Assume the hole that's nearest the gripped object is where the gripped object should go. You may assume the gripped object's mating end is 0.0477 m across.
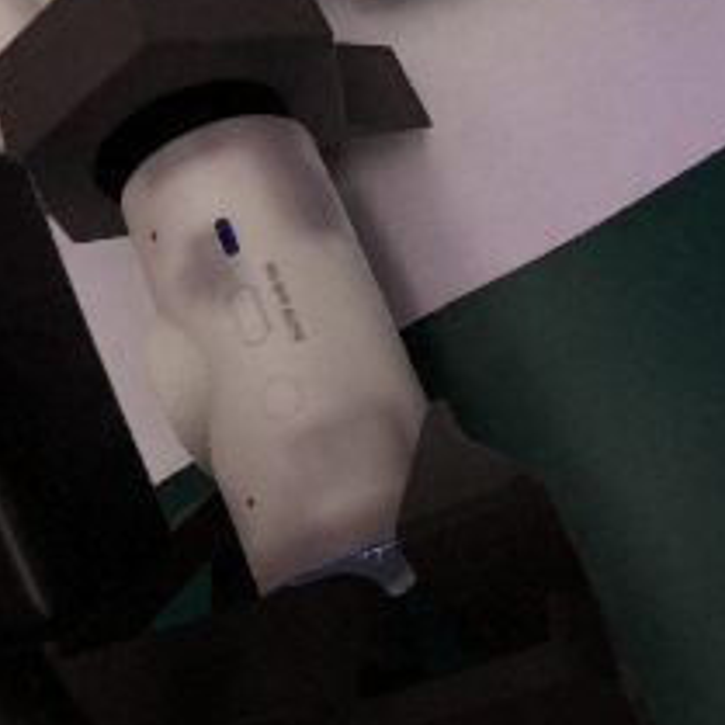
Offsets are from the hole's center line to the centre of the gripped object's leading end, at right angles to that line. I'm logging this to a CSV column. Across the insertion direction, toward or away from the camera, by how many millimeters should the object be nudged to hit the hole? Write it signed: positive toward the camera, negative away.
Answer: 5.7
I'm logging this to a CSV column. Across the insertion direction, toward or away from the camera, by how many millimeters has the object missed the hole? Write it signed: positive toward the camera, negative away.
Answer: -5.7
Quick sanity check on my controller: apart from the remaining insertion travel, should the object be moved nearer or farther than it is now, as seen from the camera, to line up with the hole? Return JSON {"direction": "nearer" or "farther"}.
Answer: {"direction": "nearer"}
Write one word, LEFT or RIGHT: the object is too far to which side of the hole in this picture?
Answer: RIGHT
